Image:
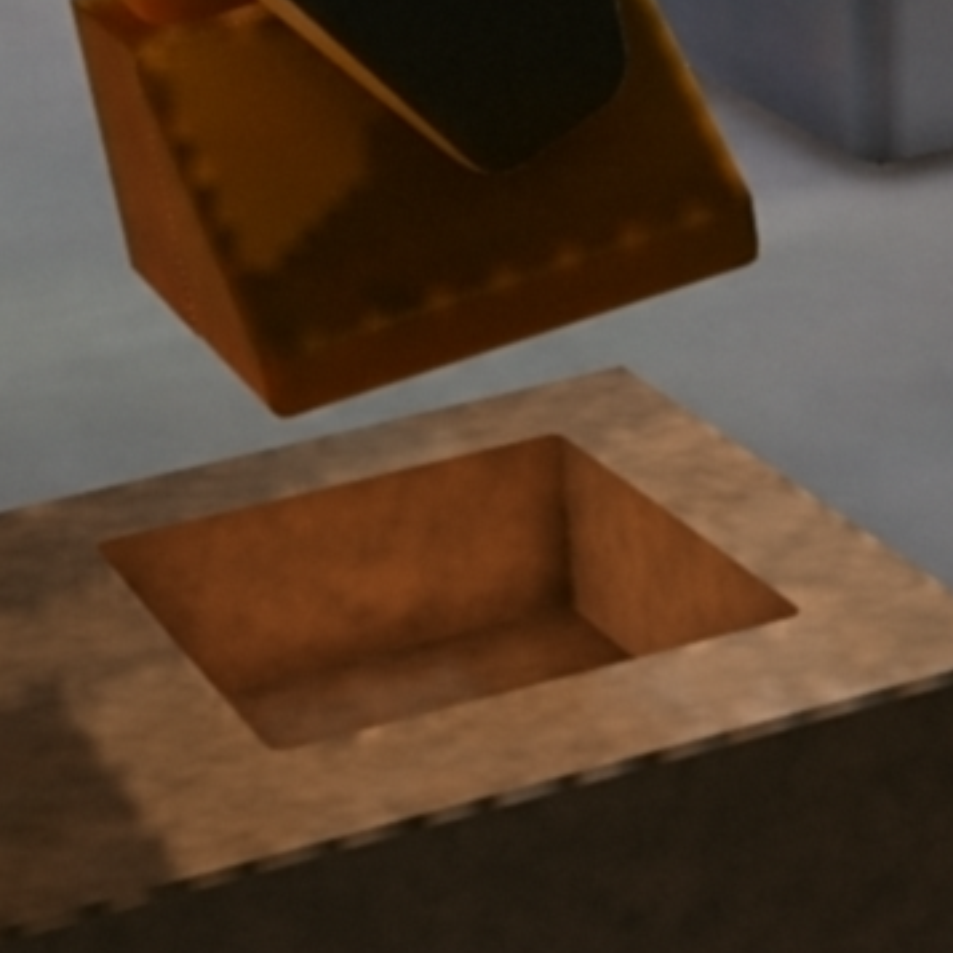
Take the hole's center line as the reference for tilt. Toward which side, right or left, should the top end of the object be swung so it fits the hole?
right
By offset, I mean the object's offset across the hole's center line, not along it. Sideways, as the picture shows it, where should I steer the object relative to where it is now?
Further left
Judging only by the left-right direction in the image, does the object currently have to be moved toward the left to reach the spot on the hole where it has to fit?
Yes
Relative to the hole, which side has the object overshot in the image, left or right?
Right
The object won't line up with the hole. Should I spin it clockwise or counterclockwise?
Spin it 2° counterclockwise.
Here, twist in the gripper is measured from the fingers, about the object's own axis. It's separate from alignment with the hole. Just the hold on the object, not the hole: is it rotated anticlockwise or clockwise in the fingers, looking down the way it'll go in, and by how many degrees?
Clockwise, 3°
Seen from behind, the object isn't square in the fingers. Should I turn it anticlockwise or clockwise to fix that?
anticlockwise
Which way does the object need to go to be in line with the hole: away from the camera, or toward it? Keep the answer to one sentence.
It needs to go toward the camera.
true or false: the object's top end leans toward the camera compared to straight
true
